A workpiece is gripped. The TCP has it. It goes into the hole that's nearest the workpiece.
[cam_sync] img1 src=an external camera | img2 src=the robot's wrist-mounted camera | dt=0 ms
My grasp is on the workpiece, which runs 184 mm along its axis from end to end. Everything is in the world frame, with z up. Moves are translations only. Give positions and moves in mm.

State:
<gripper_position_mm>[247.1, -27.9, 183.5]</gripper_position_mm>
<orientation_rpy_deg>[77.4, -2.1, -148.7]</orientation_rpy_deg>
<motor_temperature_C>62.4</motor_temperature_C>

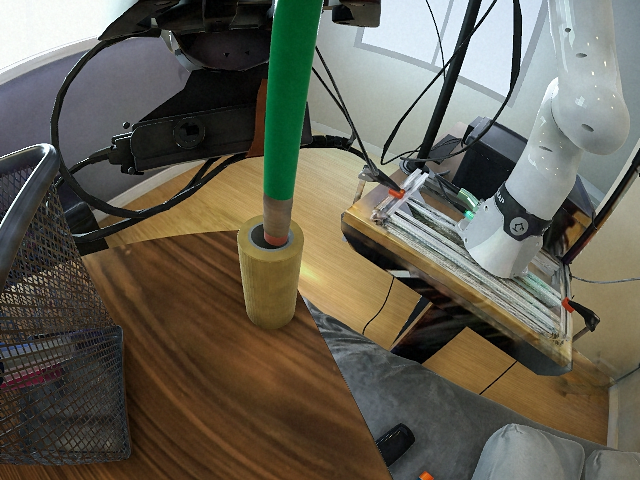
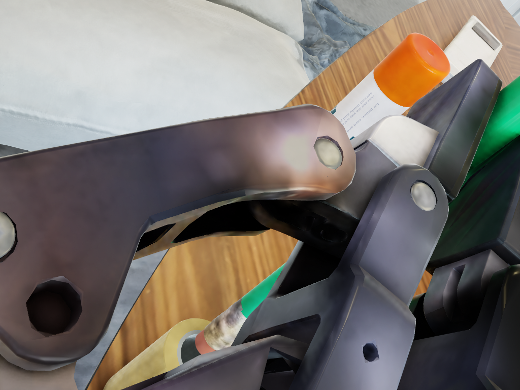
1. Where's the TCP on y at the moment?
-27.9 mm

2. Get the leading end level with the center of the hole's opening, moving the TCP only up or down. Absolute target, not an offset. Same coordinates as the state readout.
[247.1, -27.9, 182.4]
